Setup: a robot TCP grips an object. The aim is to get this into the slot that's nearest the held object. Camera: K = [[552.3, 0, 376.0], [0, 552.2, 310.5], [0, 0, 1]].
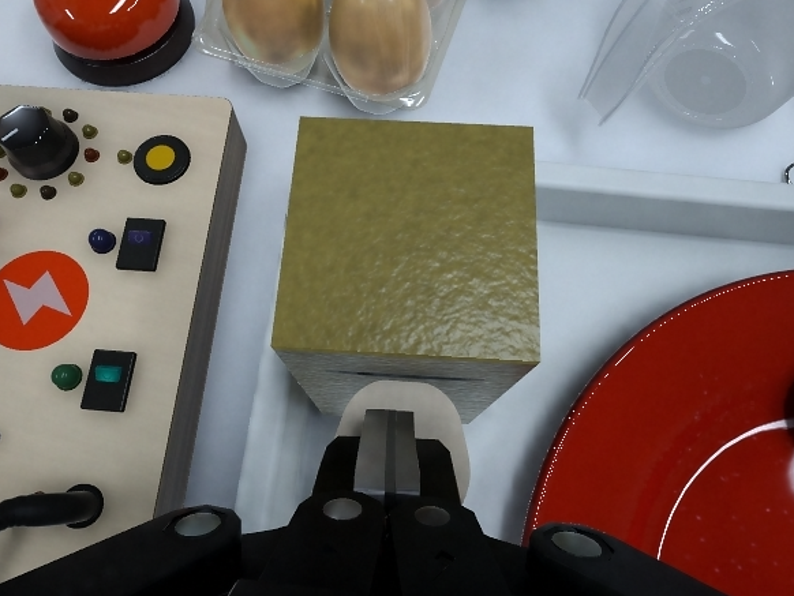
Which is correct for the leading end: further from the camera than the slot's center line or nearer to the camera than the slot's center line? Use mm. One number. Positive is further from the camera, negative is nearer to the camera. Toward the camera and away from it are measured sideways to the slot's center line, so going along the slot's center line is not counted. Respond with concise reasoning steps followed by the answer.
Leading end at x=404, y=381, slot at x=404, y=376
Gap along the axis ≈ 2.5 mm
Pushed straight in, it lands at x=404, y=371
Its miss has a component of 5.0 px nearer to the camera
Scale that way ≈ 0.87 px/mm
Offset = 5.0 / 0.87 = 5.7 mm
So: -5.7
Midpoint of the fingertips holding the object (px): x=389, y=448
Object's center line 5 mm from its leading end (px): x=402, y=403
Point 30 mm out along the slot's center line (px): x=398, y=504
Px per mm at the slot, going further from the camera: 0.8
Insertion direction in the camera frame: [0.06, -0.95, 0.32]
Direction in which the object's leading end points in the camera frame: [0.07, -0.94, 0.32]
